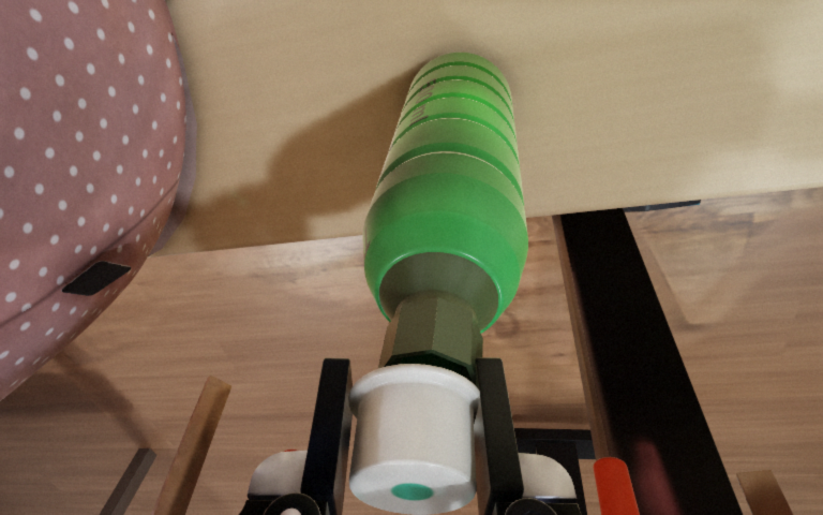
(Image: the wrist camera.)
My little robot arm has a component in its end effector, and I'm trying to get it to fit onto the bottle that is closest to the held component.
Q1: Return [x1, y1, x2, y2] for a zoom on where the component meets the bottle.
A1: [360, 245, 630, 515]
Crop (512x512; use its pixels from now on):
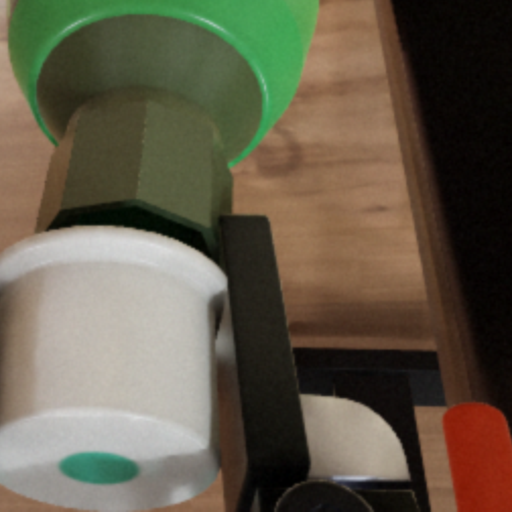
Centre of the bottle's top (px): [130, 264]
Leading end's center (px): [106, 297]
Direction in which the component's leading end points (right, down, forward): [0.05, -0.69, 0.72]
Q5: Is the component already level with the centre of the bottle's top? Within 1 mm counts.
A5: No
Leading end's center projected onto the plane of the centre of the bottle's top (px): [110, 264]
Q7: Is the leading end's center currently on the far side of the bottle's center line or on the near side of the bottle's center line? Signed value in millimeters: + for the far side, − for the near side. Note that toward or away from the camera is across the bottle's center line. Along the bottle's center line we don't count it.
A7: 0.6
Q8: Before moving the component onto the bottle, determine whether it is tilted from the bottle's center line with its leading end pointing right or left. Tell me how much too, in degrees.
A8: 4° left
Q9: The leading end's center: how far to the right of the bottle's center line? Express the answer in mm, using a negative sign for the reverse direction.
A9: -2.9
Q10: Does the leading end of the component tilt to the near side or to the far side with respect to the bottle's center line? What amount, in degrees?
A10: 5° to the near side
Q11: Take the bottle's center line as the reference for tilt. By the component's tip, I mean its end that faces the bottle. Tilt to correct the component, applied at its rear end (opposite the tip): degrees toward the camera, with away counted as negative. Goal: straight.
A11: 5°
